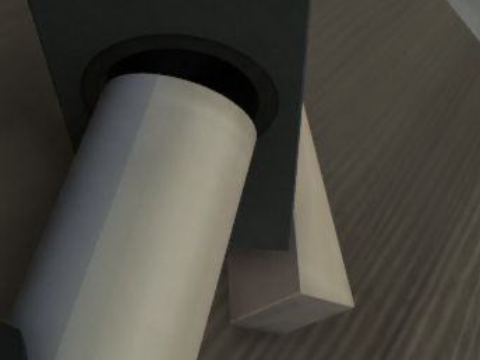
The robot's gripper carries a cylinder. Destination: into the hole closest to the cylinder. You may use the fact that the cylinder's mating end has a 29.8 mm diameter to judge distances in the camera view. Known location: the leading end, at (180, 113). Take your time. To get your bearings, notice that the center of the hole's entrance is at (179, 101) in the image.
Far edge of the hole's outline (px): (173, 145)
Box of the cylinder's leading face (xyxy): [104, 70, 257, 150]
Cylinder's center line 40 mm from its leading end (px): (103, 336)
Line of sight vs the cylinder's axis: 66 degrees
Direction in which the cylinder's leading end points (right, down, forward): [0.25, -0.81, 0.53]
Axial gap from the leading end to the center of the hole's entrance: 4.6 mm
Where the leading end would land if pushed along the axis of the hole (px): (183, 93)
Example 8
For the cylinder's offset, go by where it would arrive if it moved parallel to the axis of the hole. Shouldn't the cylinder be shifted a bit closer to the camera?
No
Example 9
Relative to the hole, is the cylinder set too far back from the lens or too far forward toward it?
Too far forward toward the lens, 2.5 mm.
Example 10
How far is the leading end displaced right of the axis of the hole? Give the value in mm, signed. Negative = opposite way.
+0.5
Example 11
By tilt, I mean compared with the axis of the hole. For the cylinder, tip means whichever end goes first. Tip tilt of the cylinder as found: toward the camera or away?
As found, the tip is tilted 12° toward the camera.
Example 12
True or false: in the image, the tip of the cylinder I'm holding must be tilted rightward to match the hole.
False
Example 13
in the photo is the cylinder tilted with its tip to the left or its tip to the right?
right
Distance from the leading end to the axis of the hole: 2.6 mm
